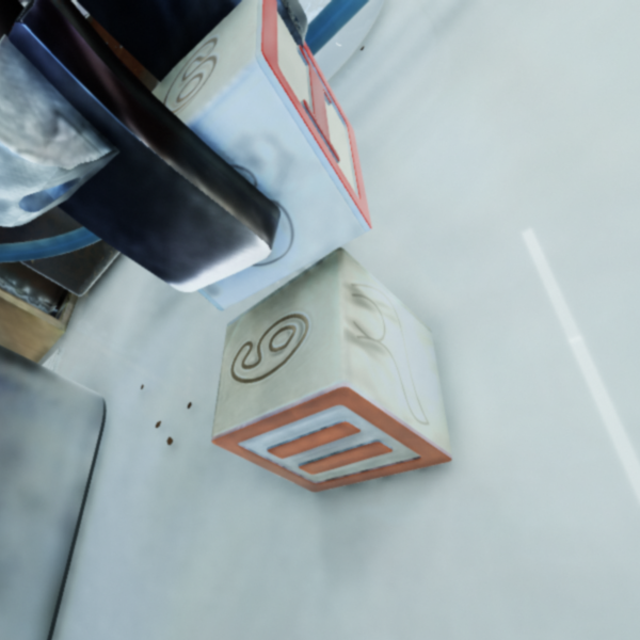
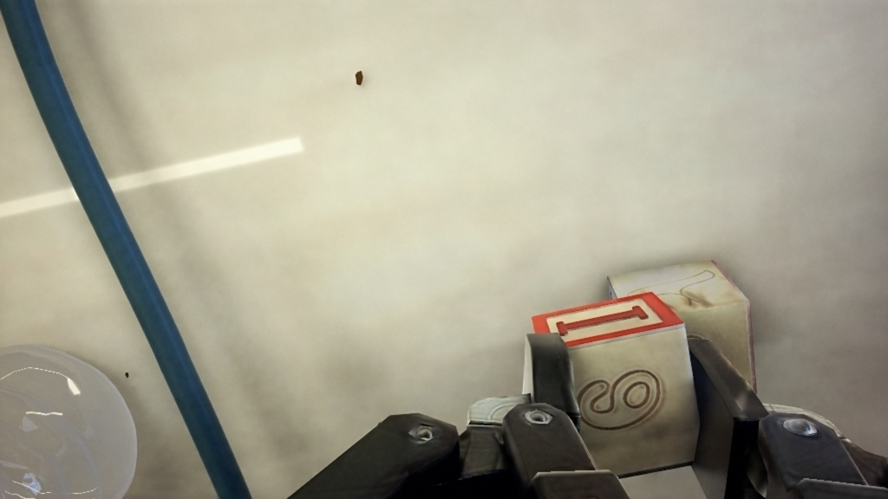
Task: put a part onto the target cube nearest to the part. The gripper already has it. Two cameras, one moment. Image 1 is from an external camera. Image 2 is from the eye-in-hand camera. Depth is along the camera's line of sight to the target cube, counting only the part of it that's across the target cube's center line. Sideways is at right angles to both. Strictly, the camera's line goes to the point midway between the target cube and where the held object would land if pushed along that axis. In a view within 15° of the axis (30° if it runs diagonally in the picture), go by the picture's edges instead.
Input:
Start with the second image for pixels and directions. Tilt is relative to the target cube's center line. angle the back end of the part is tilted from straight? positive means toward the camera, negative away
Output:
+7.6°
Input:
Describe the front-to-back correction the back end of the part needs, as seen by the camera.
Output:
Leaning away from the camera
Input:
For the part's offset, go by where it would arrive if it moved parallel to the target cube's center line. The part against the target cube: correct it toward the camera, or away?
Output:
away
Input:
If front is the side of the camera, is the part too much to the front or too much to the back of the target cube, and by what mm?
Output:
Too much to the front, 13.7 mm.
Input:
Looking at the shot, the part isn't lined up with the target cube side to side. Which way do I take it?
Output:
Right
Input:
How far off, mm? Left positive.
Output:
19.9 mm
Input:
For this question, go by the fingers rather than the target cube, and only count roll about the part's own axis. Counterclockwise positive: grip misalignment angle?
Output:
+12.9°
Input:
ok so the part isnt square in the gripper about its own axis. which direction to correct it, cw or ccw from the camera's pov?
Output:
cw
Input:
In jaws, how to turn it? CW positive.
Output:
+12.9°
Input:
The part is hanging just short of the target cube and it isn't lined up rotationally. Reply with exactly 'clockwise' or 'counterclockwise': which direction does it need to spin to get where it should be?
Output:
clockwise
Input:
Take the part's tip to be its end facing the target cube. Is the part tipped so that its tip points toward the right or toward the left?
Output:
Its tip points toward the left.
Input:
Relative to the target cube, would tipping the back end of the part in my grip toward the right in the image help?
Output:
No
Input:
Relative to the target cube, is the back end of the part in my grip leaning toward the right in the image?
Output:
Yes
